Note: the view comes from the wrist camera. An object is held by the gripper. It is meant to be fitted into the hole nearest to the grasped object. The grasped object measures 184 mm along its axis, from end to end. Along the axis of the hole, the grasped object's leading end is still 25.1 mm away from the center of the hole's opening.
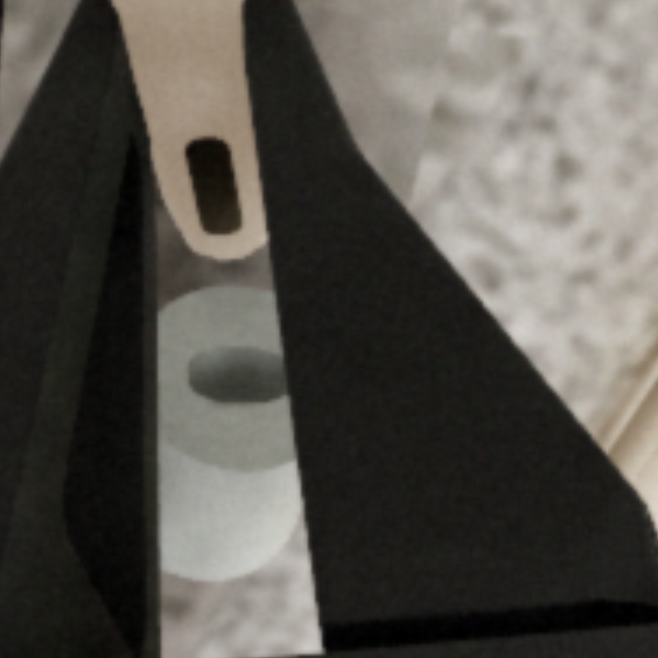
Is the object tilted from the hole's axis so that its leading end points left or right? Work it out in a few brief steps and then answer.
Leading end at (230, 248)
30 mm back along its center line: (198, 85)
If it were straight, that would be at (269, 81)
The difference has a component of 67.4 px left
At about 10.11 px/mm, that's 67.4 / 10.11 = 6.7 mm
Its tail end leans asin(6.7 / 30) = 13° that way, so its leading end points right
Answer: Right
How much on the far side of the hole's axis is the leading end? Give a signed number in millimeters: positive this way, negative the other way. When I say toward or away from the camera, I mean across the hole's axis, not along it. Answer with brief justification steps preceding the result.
Leading end at (230, 248), hole at (240, 374)
Gap along the axis ≈ 25.1 mm
Pushed straight in, it lands at (205, 355)
Its miss has a component of 9.9 px to the far side
Scale that way ≈ 6.64 px/mm
Offset = 9.9 / 6.64 = 1.5 mm
Answer: +1.5
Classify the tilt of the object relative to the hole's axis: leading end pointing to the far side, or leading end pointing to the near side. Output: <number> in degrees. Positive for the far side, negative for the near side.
+4
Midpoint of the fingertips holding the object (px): (191, 13)
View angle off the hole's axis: 30 deg
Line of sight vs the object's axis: 33 deg
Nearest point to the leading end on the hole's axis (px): (269, 269)
